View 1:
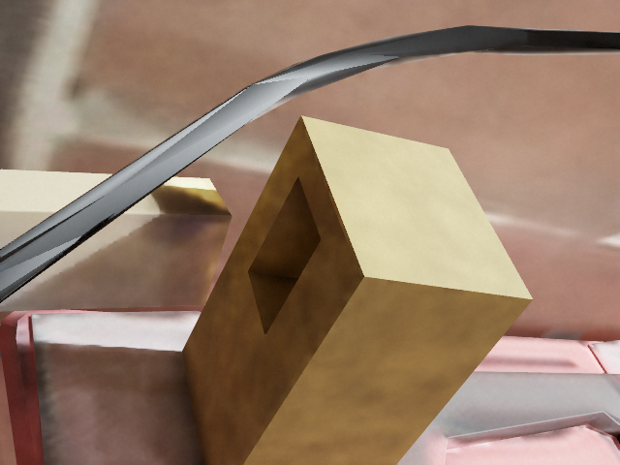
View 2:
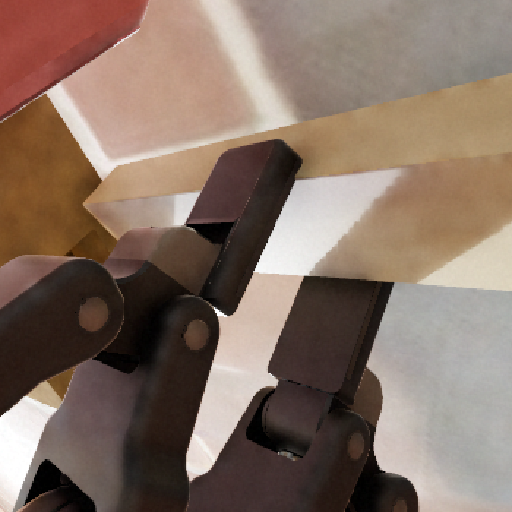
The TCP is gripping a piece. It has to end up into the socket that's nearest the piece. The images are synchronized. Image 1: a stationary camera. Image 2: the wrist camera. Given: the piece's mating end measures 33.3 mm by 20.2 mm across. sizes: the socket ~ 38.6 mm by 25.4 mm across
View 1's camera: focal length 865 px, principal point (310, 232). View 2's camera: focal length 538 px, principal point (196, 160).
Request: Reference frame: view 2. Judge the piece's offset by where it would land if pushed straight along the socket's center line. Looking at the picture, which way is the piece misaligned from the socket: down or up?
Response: Up
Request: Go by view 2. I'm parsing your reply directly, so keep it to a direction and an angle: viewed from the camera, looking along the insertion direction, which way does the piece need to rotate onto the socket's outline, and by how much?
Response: clockwise 9°
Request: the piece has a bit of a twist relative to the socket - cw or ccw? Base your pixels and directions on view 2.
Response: ccw
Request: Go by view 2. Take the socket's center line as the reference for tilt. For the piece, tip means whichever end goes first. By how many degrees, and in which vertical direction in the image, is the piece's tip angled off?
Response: 2° up
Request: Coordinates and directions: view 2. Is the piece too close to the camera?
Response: No.
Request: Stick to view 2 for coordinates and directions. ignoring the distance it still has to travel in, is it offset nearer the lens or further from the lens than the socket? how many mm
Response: further from the lens, 5.5 mm
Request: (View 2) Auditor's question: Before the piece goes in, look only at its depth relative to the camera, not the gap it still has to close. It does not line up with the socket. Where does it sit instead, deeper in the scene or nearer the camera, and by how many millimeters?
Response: Deeper in the scene, 5.5 mm
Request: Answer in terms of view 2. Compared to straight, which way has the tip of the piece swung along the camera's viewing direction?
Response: Away from the camera
